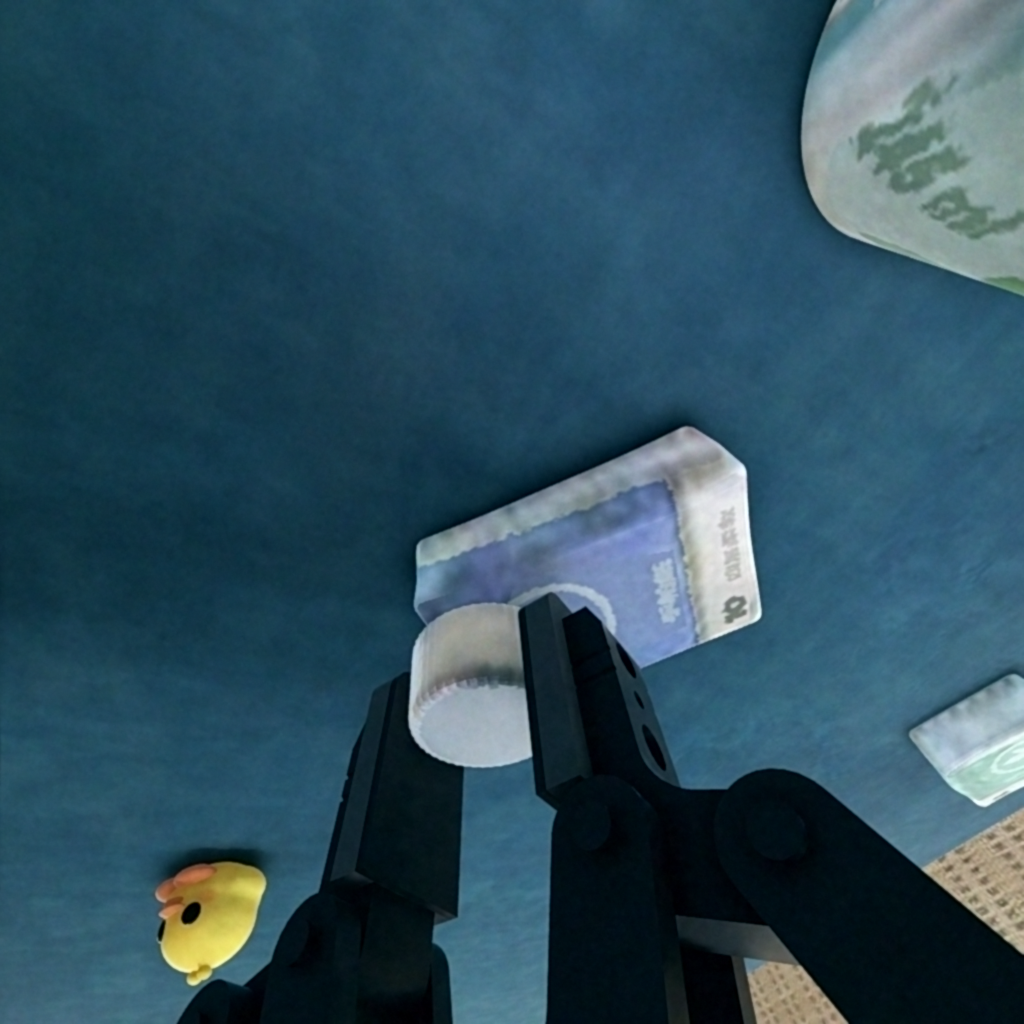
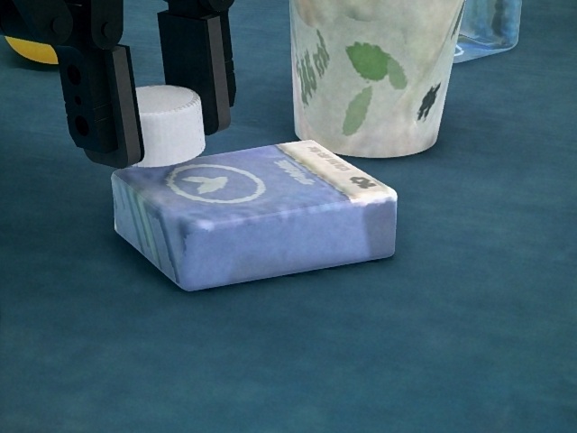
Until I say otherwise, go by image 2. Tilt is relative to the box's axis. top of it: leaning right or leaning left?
left
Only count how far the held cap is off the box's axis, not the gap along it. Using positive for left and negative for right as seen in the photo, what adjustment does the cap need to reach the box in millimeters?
-29.9 mm
